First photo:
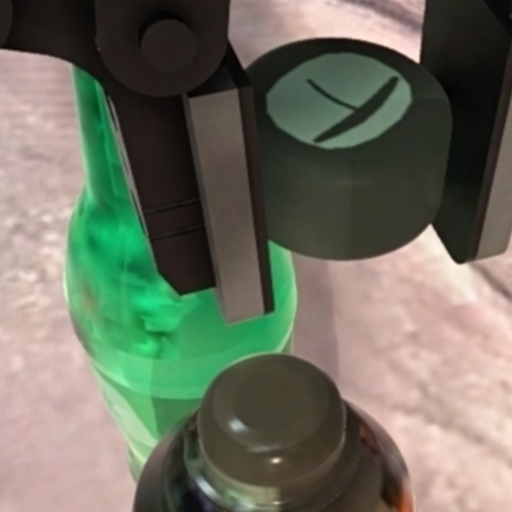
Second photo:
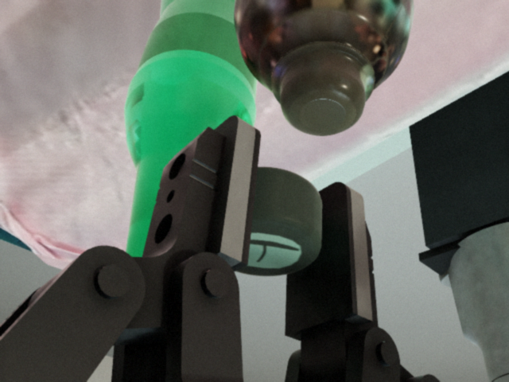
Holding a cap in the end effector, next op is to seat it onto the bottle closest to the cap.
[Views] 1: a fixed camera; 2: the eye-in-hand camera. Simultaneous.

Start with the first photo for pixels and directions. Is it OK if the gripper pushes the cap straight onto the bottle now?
Not yet. Shift the cap 12 mm to the left and 10 mm nearer to the camera. Then slide it straight on.
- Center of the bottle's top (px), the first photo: (270, 397)
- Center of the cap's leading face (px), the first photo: (337, 192)
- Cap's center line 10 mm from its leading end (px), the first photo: (338, 133)
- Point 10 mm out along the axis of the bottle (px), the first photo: (267, 360)
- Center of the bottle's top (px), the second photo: (322, 115)
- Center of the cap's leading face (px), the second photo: (265, 199)
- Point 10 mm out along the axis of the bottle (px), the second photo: (322, 140)
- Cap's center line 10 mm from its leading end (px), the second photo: (263, 232)
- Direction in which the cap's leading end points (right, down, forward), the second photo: [0.06, -0.81, 0.59]
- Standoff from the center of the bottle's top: 35 mm
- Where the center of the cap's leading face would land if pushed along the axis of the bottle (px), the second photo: (273, 103)
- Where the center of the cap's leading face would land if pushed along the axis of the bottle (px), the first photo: (335, 348)
